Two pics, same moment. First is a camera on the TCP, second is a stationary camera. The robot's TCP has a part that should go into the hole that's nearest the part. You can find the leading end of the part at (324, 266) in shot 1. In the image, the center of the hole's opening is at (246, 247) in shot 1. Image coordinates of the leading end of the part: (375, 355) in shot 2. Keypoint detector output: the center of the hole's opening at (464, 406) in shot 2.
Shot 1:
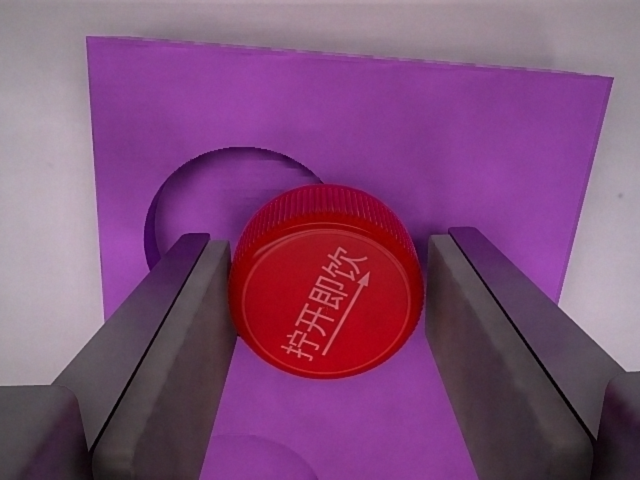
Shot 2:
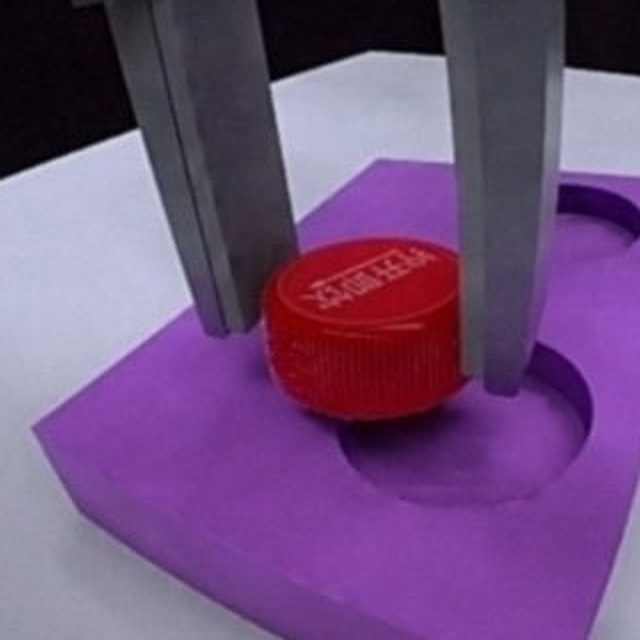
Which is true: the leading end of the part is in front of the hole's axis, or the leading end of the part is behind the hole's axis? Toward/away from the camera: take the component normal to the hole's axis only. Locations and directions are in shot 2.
Behind

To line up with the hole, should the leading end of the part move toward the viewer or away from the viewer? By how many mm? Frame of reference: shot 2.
6.9 mm toward

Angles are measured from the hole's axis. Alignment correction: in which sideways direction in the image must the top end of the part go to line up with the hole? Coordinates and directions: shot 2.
Left

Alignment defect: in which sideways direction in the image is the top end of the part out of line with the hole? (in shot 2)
Right

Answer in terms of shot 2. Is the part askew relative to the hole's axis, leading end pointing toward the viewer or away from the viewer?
Toward

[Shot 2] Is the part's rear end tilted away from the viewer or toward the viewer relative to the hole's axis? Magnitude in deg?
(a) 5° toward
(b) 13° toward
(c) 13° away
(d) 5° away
d

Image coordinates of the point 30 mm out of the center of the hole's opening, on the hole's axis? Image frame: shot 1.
(223, 334)

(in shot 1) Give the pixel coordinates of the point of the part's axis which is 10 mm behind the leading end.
(325, 298)

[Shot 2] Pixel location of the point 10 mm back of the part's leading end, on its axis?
(371, 292)

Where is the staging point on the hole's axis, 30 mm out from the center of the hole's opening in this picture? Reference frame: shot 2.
(454, 206)

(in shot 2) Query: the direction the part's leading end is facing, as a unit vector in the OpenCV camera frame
[0.12, 0.95, 0.29]

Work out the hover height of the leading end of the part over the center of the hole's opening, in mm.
5.1

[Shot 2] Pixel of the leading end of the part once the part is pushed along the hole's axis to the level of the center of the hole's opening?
(379, 382)

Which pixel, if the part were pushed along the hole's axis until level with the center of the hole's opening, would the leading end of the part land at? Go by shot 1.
(323, 255)

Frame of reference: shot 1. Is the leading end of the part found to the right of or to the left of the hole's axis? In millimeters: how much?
13.5 mm right

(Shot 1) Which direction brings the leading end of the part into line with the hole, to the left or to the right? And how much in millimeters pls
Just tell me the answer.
13.5 mm left
